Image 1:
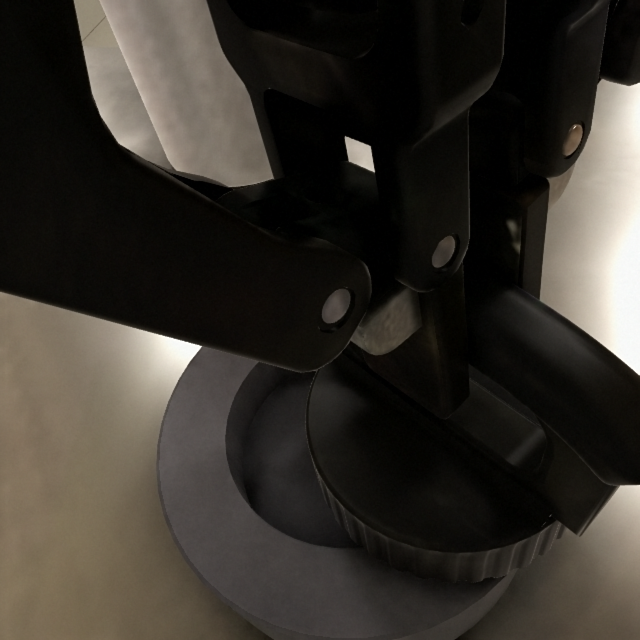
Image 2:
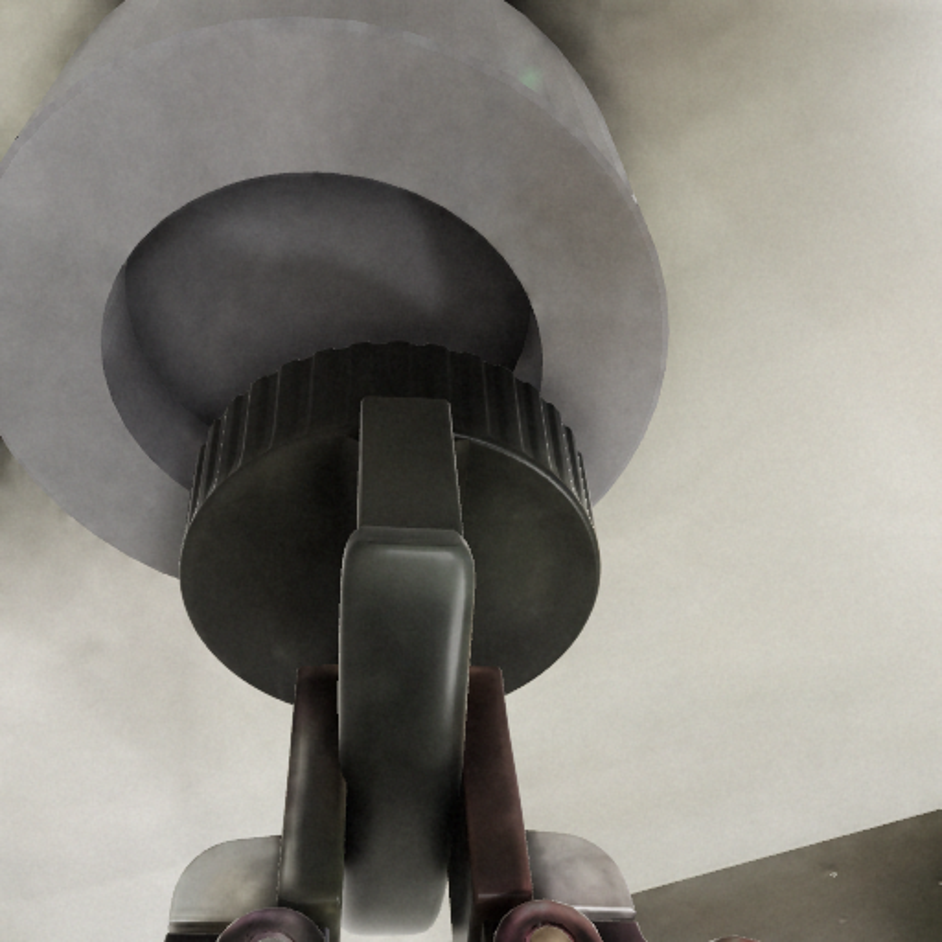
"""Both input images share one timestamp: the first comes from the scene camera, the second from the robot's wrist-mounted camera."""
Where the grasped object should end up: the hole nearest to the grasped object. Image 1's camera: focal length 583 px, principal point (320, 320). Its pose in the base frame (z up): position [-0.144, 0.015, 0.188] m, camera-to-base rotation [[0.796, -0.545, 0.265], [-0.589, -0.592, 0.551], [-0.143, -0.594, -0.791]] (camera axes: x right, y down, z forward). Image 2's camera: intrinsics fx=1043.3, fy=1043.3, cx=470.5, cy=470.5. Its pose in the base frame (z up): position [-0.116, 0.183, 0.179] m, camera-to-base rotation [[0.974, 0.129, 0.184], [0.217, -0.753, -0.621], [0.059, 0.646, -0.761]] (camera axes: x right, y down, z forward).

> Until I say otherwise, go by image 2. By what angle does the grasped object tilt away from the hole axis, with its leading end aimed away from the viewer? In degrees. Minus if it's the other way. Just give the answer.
1
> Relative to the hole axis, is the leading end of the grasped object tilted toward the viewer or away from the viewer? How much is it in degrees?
1° away
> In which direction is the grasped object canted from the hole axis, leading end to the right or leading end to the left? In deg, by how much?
1° left
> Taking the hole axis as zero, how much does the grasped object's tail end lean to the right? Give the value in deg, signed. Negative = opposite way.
1
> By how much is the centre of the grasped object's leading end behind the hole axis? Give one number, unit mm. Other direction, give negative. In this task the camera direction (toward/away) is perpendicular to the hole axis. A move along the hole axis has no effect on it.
25.5
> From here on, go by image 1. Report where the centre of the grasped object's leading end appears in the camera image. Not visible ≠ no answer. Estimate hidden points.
(444, 446)
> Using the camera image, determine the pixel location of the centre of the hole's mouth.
(346, 421)
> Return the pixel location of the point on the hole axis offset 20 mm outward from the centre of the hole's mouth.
(337, 385)
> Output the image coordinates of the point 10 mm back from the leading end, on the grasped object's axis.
(445, 429)
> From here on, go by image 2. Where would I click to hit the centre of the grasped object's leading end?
(392, 504)
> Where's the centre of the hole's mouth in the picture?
(326, 377)
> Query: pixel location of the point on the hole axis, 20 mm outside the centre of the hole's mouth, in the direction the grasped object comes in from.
(319, 455)
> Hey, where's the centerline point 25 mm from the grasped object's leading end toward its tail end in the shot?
(394, 608)
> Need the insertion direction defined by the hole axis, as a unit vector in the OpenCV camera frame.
[-0.06, -0.65, 0.76]
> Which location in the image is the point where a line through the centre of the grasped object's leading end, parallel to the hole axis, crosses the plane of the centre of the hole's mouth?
(392, 497)
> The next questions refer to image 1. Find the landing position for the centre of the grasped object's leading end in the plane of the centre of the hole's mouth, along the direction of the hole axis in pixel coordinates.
(444, 449)
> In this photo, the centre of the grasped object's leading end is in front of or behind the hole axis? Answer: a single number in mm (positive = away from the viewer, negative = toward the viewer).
-10.7
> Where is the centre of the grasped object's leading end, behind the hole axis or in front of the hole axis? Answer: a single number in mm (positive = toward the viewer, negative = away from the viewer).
10.7
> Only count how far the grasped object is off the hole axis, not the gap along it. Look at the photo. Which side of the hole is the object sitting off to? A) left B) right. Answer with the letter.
B
